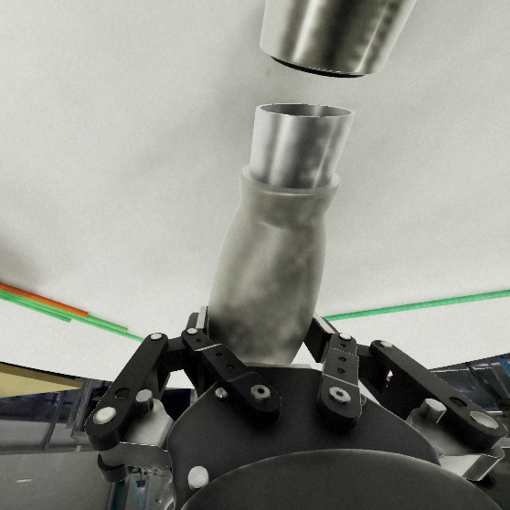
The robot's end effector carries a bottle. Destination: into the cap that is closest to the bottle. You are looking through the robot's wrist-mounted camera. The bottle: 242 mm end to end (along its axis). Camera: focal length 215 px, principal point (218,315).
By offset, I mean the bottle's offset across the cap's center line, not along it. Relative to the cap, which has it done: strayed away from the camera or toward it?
toward
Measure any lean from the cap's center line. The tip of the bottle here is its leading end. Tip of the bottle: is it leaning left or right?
Left.
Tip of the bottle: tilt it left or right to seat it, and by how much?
Right by 7°
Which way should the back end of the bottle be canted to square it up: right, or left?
It should be canted left.
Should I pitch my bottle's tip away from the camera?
No.
